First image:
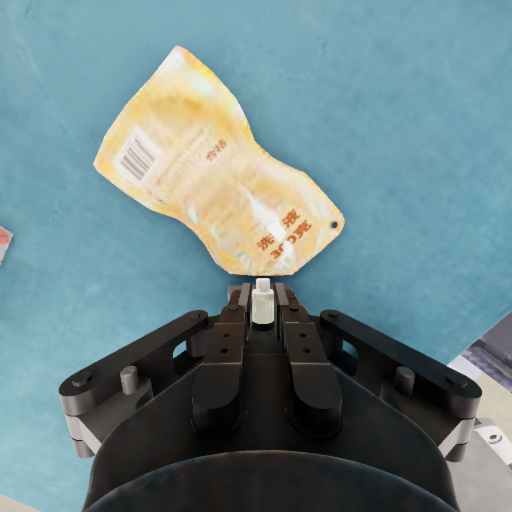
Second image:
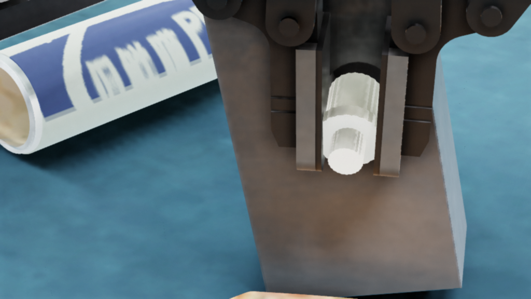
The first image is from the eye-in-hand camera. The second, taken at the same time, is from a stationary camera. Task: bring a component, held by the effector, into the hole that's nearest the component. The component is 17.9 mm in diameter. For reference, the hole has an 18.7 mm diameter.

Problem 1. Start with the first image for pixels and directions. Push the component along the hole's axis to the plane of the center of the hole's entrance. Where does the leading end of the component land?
[262, 325]

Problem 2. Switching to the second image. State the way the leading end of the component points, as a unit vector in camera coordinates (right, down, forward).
[0.15, -0.66, 0.73]

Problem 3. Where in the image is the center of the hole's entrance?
[359, 93]

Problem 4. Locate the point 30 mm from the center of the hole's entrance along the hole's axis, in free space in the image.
[347, 145]

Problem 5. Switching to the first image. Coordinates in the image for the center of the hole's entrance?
[262, 323]

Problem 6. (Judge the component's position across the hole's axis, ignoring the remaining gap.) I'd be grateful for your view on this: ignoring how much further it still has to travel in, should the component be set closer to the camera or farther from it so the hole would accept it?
farther

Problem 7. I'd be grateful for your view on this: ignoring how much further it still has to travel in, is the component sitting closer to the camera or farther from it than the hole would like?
closer

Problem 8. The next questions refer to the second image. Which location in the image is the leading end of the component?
[356, 92]

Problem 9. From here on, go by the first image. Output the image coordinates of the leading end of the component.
[262, 320]

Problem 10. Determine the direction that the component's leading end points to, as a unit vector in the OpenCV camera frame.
[-0.01, 1.00, 0.06]

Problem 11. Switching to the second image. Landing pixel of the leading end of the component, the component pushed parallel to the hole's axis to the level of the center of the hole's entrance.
[358, 86]

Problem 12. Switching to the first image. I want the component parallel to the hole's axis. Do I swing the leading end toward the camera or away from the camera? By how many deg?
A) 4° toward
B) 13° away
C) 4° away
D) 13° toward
B

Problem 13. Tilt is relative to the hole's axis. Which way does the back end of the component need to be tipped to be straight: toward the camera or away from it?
The back end needs to be tipped toward the camera.

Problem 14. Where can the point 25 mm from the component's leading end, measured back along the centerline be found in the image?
[263, 283]

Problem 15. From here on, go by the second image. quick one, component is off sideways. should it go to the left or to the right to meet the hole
to the right

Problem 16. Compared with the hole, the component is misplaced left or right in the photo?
Left

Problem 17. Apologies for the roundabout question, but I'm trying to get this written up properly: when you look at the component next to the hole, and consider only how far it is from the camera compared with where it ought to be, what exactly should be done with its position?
Move it farther from the camera
